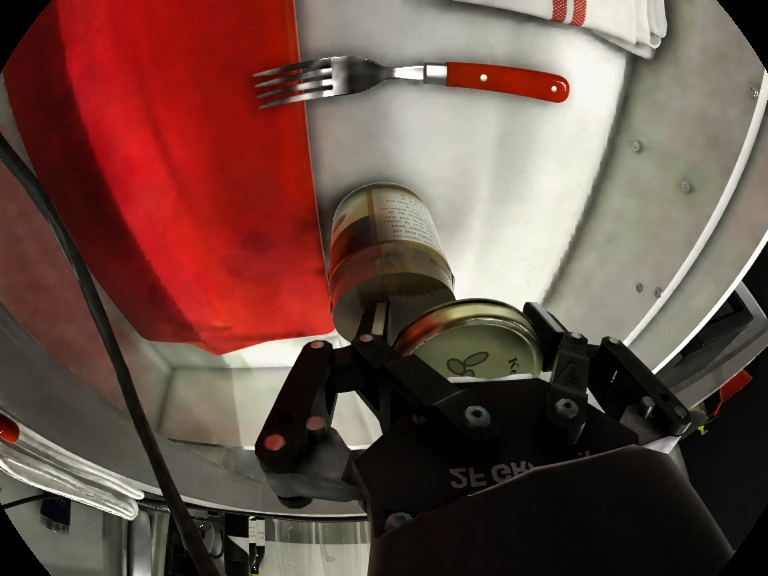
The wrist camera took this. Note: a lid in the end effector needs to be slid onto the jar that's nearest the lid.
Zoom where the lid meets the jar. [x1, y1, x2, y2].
[160, 140, 570, 550]
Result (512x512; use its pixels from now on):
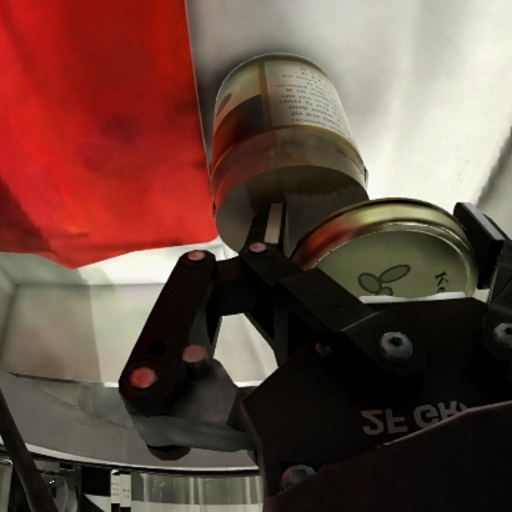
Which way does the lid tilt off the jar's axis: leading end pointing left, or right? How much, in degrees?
3 deg right
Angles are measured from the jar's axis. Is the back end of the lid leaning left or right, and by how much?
Left, 3°
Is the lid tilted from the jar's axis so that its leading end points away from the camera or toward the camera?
Away
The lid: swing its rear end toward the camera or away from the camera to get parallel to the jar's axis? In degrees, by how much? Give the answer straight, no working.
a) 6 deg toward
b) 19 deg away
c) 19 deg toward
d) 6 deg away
b
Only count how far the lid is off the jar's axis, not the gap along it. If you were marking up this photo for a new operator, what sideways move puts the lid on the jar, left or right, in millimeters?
Left, 29.3 mm
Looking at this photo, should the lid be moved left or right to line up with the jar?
It should be moved left.
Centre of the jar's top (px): [294, 222]
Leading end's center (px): [380, 279]
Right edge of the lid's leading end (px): [472, 259]
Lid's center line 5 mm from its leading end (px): [382, 289]
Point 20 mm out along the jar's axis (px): [300, 261]
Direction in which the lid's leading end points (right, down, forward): [0.04, -0.49, 0.87]
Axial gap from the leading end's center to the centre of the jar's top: 33.6 mm
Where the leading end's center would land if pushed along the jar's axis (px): [361, 212]
